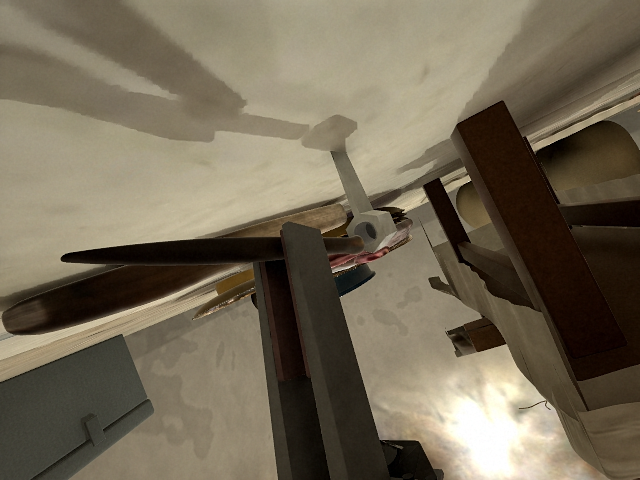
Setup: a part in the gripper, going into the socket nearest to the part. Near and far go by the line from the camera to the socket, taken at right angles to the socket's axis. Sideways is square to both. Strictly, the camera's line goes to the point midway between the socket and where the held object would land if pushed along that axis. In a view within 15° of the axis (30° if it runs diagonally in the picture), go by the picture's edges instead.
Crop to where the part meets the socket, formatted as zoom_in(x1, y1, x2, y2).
zoom_in(310, 200, 410, 300)
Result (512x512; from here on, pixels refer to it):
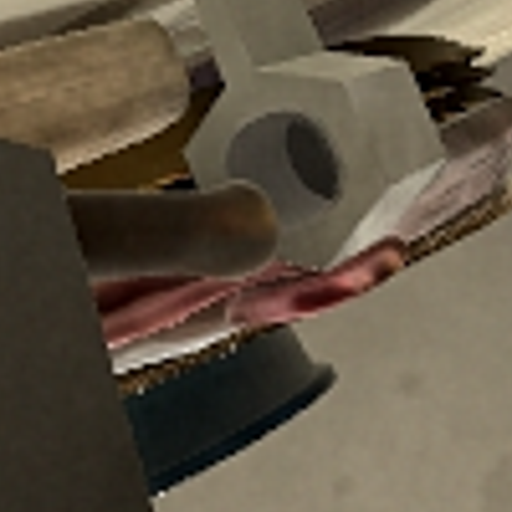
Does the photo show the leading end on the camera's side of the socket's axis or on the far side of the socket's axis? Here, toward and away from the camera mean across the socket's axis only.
far side
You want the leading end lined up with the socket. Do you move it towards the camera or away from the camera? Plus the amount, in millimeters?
towards, 4.4 mm
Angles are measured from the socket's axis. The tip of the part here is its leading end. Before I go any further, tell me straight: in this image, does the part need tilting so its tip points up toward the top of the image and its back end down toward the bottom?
Yes
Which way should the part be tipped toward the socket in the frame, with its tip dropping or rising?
rising
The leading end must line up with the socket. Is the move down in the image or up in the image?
up
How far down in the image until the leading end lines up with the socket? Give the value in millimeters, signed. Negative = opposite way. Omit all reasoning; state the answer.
-4.7
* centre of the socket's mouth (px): x=281, y=169
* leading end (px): x=240, y=230
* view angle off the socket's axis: 24.9 degrees
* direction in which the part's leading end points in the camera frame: [0.59, -0.01, 0.80]
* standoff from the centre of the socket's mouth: 7.5 mm
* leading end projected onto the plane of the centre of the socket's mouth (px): x=266, y=218
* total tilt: 10.9 degrees
